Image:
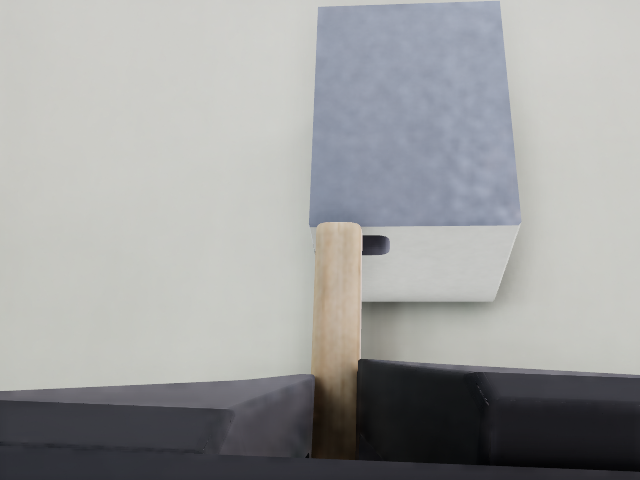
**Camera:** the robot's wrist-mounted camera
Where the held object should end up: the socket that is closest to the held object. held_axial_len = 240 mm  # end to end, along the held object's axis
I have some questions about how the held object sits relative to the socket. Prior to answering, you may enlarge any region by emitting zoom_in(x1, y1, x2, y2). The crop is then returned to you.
zoom_in(180, 120, 450, 390)
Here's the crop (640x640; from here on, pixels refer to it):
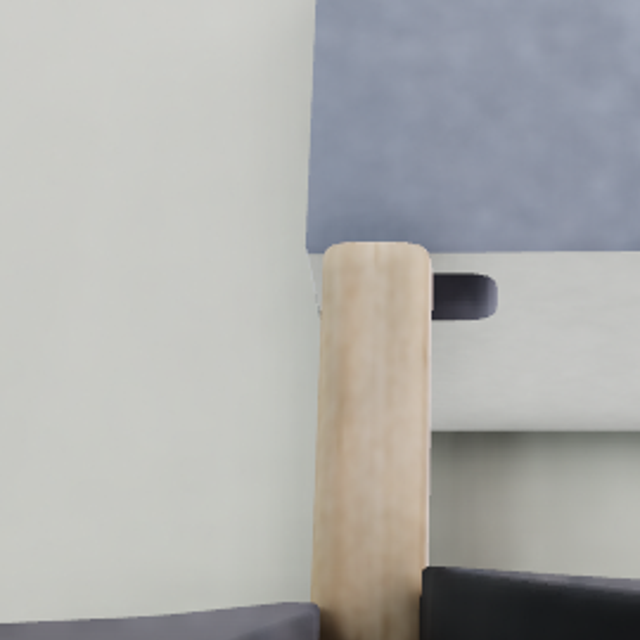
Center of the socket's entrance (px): (442, 297)
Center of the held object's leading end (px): (378, 259)
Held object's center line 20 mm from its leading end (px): (371, 536)
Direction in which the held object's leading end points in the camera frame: [0.03, -0.93, 0.37]
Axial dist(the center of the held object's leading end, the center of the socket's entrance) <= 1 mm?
Yes
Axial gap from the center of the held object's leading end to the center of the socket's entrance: 0.7 mm
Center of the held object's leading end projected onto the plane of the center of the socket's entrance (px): (378, 251)
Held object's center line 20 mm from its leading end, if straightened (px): (372, 530)
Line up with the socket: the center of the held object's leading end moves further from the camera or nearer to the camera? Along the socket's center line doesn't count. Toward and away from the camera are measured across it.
Further
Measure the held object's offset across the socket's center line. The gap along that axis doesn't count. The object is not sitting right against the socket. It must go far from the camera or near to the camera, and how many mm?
Far from the camera, by 7.4 mm.
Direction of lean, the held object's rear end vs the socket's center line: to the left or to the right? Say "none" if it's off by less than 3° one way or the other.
none
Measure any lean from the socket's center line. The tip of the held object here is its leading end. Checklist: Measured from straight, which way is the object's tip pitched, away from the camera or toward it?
The tip is pitched 4° toward the camera.
